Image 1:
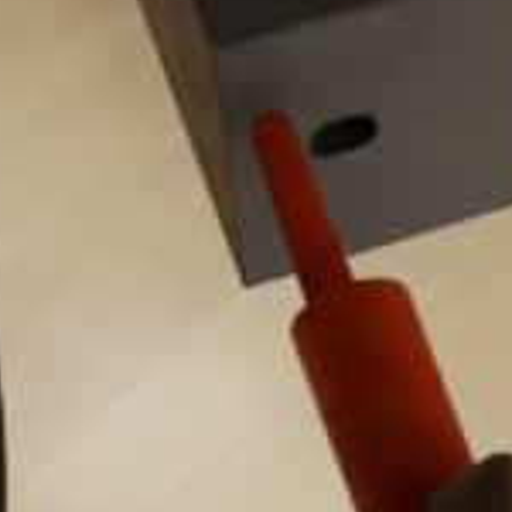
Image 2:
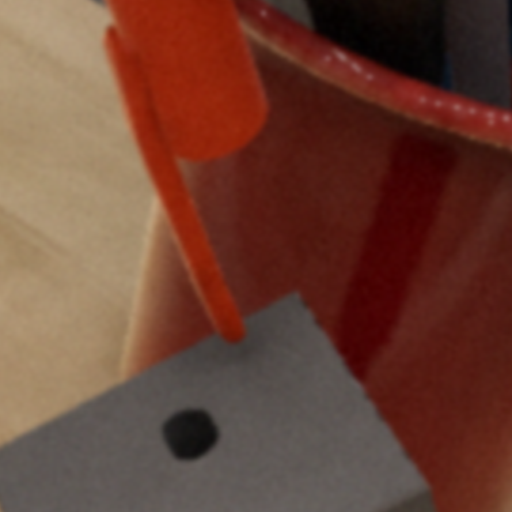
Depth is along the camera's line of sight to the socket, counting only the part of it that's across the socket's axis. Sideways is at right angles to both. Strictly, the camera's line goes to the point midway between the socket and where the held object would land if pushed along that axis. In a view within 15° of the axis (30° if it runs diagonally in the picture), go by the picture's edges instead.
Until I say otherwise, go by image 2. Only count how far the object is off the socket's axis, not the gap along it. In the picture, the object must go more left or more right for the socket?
More left
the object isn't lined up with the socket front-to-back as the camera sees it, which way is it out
back, away from the camera
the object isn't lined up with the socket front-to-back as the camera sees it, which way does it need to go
forward, toward the camera
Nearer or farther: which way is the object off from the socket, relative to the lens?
Farther
